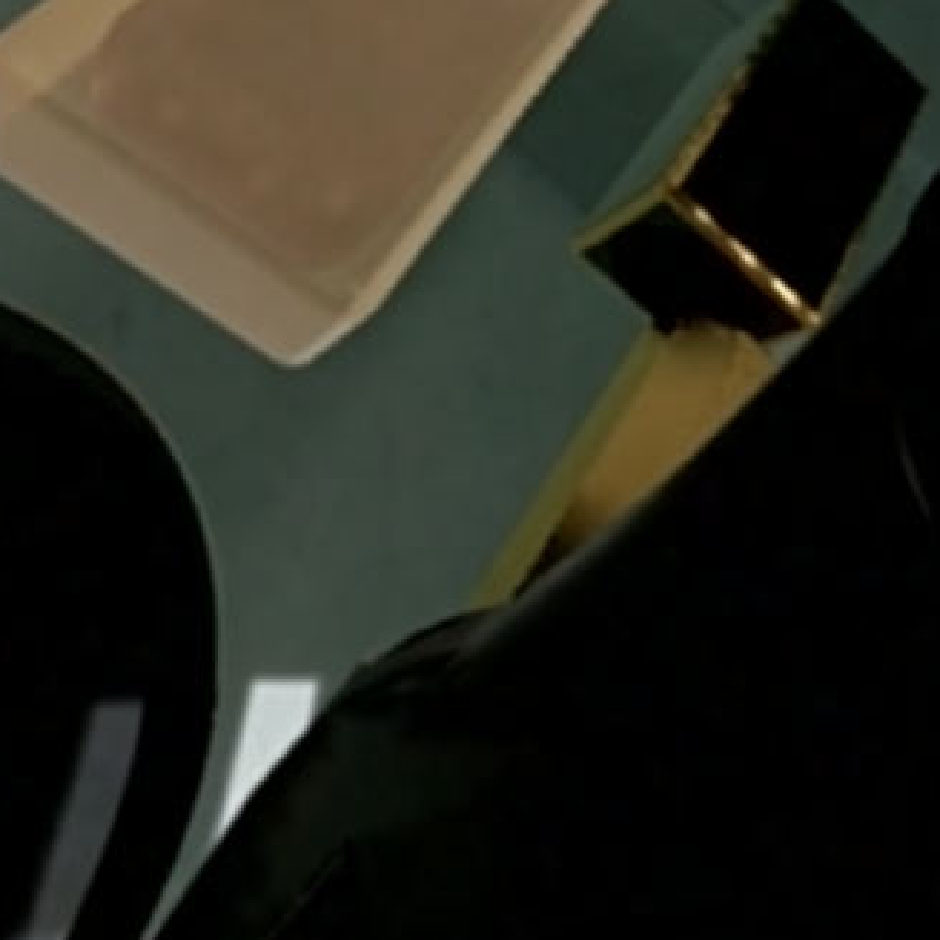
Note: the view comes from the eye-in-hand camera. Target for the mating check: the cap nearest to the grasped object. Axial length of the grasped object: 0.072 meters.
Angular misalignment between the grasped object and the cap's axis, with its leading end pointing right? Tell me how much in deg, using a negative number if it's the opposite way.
1
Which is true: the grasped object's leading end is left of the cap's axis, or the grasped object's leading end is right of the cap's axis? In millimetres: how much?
right, 7.1 mm
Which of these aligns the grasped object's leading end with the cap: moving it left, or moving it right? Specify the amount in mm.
left, 7.1 mm
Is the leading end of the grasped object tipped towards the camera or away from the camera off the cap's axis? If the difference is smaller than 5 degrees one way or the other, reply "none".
none
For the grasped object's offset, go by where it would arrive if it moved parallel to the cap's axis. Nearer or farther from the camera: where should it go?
nearer
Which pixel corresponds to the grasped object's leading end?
(718, 367)
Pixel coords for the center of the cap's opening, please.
(686, 287)
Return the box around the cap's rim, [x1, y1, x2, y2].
[610, 224, 766, 345]
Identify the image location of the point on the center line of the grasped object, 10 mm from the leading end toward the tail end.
(673, 449)
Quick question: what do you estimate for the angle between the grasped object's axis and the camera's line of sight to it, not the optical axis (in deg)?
62 degrees
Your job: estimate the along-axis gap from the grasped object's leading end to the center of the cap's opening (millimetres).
4.3 mm
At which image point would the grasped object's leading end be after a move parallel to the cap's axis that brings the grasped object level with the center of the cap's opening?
(736, 335)
